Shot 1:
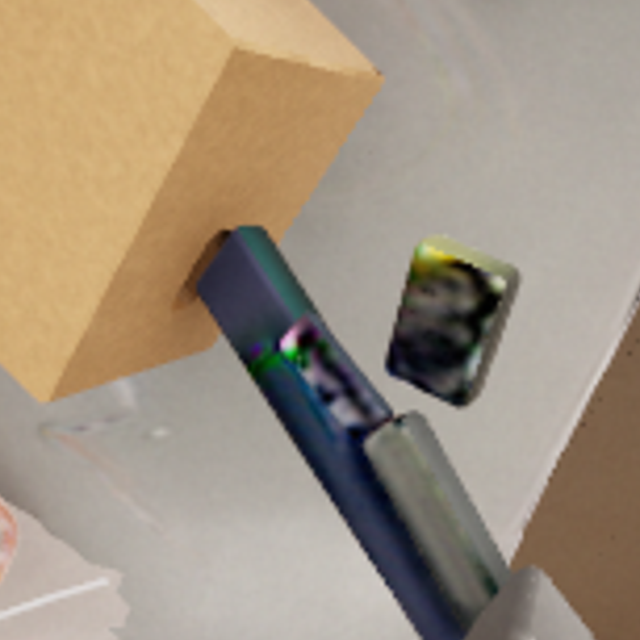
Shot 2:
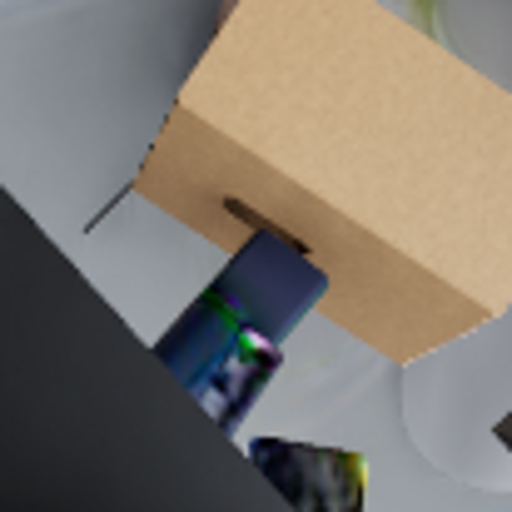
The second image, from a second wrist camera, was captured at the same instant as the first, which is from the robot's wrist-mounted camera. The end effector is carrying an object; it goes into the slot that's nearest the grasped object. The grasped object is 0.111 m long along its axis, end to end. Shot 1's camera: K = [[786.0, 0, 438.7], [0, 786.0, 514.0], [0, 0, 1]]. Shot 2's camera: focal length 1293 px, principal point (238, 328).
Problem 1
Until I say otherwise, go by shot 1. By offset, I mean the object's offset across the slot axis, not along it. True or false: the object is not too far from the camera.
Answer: True

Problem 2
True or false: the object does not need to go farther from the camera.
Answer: False

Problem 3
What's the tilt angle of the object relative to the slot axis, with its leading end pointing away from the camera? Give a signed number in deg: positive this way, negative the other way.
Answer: 3
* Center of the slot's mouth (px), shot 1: (203, 270)
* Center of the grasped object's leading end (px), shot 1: (225, 252)
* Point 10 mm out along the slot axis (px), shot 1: (252, 318)
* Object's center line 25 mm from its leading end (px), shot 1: (319, 402)
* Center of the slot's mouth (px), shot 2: (266, 228)
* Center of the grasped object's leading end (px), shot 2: (295, 257)
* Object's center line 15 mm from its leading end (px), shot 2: (237, 322)
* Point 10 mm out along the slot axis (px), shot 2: (234, 279)
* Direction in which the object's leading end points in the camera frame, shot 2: [0.59, -0.66, 0.47]
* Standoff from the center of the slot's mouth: 2 mm
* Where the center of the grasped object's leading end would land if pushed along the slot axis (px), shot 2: (303, 244)
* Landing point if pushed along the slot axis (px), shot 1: (212, 239)

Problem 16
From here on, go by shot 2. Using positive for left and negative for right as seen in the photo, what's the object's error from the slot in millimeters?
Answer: -6 mm

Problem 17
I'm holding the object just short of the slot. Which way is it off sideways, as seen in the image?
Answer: Right.
